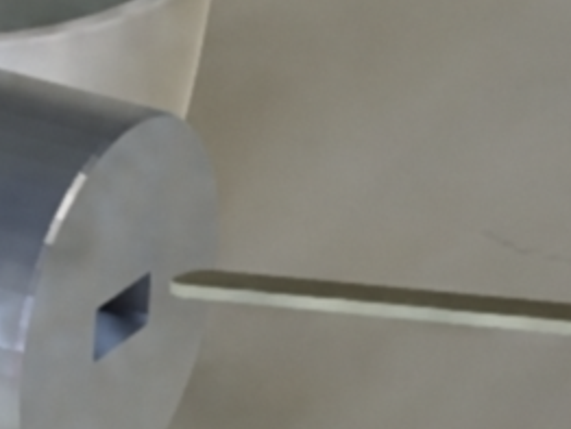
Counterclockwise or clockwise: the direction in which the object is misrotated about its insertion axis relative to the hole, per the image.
clockwise

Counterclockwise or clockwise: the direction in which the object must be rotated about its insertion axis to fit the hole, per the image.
counterclockwise

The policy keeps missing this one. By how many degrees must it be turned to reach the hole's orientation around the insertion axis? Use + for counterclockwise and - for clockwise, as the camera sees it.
8°

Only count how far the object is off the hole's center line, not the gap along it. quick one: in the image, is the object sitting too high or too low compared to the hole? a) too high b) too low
a

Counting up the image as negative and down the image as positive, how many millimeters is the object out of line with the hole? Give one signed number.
-4 mm

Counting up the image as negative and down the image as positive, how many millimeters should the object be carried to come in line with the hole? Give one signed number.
+4 mm

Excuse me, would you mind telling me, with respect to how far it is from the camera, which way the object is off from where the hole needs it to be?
Too near the camera

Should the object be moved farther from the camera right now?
Yes

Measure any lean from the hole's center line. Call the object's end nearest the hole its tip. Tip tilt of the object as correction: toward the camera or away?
As correction, the tip should be tilted 6° toward the camera.

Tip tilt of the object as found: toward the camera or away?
As found, the tip is tilted 6° away from the camera.

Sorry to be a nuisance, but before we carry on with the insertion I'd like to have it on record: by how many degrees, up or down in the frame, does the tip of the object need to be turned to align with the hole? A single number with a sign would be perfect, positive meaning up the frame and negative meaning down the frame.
+9°

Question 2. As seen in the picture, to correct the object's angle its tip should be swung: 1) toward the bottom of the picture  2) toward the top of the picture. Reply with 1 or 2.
2

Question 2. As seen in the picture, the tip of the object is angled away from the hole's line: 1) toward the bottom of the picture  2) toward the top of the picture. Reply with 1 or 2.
1
